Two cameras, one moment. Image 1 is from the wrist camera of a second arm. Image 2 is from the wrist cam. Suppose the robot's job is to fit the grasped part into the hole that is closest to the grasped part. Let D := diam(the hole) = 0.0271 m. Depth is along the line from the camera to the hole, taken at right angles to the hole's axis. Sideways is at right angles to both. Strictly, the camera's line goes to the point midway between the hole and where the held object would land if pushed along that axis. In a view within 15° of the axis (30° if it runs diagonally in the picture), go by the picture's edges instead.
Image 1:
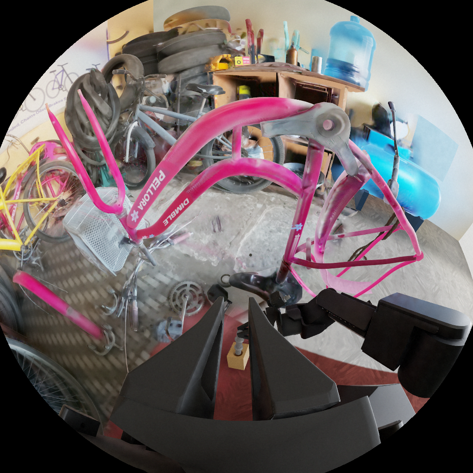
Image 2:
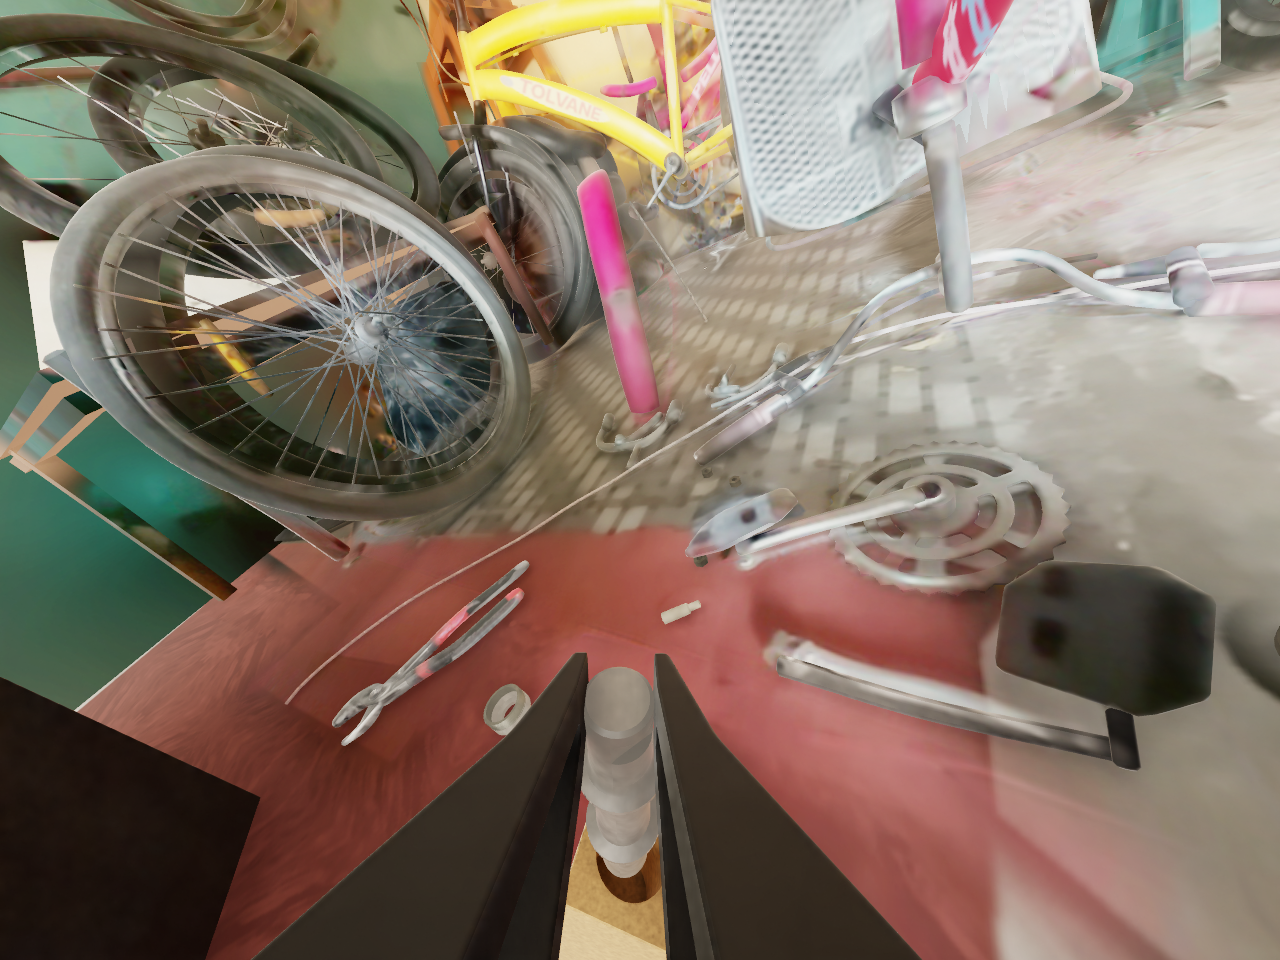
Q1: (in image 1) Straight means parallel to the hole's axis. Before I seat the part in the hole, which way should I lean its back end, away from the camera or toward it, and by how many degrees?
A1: Away from the camera, by 12.9 degrees.

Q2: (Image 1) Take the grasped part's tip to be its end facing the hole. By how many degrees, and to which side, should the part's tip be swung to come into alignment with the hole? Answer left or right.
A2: 5.0 degrees, right

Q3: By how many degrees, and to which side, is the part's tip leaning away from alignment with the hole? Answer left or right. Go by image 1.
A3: 5.0 degrees, left

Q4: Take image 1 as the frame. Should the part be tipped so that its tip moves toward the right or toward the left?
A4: Its tip should move toward the right.

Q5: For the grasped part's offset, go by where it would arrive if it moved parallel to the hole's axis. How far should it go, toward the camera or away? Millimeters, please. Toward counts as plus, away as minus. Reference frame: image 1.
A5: -4.0 mm

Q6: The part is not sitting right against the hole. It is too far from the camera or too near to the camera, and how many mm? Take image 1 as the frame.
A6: Too near to the camera, by 4.0 mm.
